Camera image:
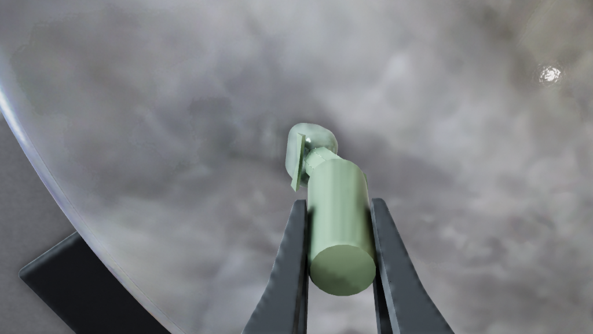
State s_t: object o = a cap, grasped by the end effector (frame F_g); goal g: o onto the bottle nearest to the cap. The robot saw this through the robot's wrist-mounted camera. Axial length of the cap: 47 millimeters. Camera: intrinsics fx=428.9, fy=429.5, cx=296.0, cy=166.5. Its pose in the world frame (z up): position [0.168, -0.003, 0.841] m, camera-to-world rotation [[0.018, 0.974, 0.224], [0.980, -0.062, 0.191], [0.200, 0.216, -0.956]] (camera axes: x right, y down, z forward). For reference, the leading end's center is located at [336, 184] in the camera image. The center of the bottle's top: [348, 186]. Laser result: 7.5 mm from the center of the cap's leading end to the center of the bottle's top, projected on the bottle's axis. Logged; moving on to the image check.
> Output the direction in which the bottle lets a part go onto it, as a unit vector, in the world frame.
[0.00, 0.00, -1.00]

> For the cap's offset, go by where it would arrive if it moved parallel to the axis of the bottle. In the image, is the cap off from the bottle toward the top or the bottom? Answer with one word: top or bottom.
top

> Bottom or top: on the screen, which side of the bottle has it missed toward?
top

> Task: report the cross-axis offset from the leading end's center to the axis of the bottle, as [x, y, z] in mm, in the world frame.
[3.5, 7.0, 0.0]

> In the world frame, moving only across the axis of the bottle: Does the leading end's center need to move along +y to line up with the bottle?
Yes

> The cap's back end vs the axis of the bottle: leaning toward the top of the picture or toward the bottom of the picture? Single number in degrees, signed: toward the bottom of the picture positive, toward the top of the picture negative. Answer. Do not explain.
14

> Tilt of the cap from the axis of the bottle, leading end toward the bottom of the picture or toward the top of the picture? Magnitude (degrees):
Up, 14°

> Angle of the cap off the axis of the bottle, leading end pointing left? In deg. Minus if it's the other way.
-14

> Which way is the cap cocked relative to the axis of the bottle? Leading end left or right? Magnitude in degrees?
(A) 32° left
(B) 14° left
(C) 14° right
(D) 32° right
C

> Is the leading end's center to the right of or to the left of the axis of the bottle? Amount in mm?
Left, 7.1 mm

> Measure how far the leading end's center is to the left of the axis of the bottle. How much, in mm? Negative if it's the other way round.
7.1
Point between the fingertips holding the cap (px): [338, 206]
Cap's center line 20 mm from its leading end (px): [338, 214]
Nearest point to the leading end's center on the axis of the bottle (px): [355, 192]
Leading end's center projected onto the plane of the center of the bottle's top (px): [330, 178]
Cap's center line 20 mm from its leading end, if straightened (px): [355, 200]
